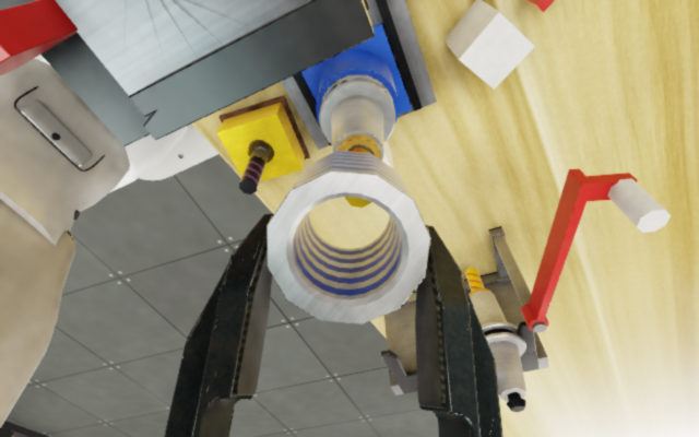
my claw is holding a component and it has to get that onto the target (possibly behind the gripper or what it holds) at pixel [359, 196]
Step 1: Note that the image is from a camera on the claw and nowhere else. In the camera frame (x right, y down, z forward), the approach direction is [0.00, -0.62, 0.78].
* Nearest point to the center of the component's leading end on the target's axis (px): [360, 210]
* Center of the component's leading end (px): [349, 210]
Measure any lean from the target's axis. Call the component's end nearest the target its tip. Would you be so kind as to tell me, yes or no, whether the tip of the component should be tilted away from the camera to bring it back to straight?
No
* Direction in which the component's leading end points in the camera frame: [0.01, -0.30, 0.96]
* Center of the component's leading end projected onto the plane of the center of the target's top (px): [349, 196]
